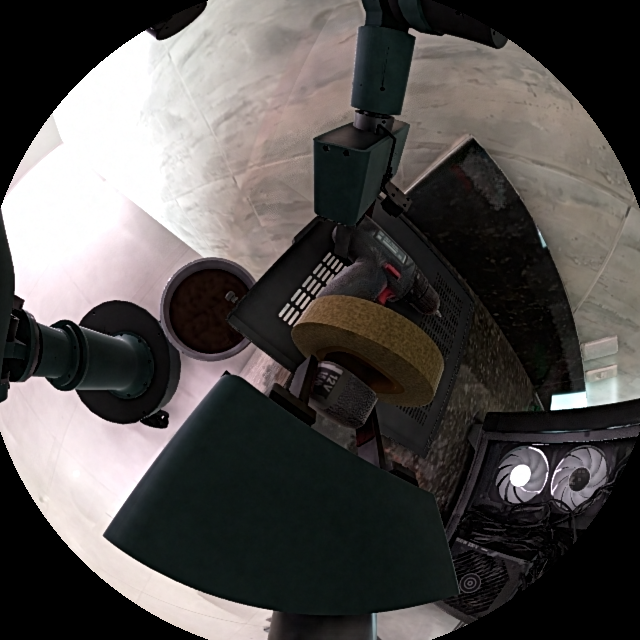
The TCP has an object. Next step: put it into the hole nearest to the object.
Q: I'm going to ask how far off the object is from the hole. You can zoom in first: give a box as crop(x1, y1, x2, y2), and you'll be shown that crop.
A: crop(250, 300, 430, 480)
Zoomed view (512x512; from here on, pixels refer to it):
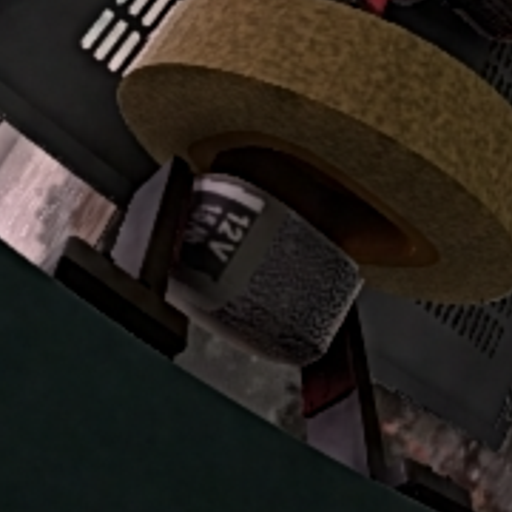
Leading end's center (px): [270, 230]
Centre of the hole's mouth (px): [307, 207]
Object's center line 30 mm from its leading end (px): [212, 321]
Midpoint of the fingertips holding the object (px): [249, 250]
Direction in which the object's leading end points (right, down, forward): [0.53, -0.73, 0.43]

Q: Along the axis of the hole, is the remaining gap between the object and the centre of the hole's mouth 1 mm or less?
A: No
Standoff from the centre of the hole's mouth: 9 mm
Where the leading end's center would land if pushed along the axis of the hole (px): [284, 202]
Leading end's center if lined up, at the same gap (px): [292, 235]
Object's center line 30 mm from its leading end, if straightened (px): [217, 324]

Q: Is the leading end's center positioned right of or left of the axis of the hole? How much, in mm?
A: Left, 6 mm

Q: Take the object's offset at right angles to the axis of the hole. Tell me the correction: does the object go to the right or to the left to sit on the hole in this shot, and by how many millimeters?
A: To the right, 6 millimeters

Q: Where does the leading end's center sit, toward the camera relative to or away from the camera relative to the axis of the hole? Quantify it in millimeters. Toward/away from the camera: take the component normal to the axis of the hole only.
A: Can't tell exactly from this view: somewhere between 4 mm toward and 8 mm away. A closer look or another angle would help.
